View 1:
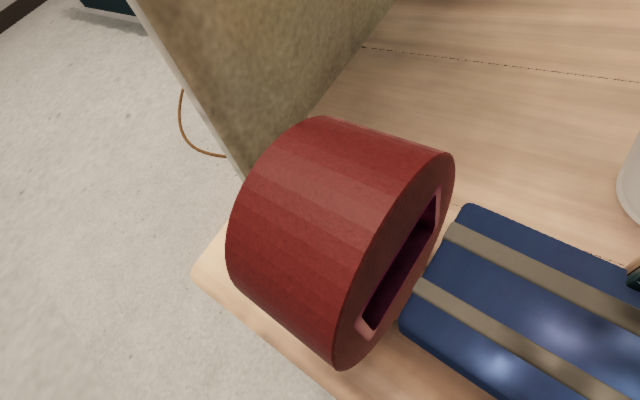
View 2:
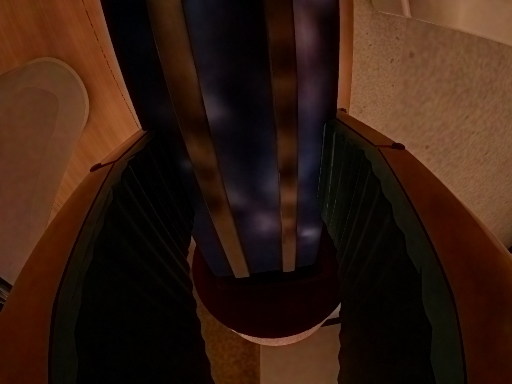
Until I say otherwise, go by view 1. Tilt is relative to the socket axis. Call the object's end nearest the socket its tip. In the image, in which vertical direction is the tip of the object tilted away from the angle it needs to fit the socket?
Up
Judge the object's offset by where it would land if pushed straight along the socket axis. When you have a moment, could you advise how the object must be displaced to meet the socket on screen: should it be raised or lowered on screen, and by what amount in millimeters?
Lowered, 4.3 mm
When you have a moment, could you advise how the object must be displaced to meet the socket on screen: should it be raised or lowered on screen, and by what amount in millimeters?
Lowered, 4.3 mm
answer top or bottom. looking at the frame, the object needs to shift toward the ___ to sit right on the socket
bottom
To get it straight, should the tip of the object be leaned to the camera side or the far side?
Lean it 4° to the far side.
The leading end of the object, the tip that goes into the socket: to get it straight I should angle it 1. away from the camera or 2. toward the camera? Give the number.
1
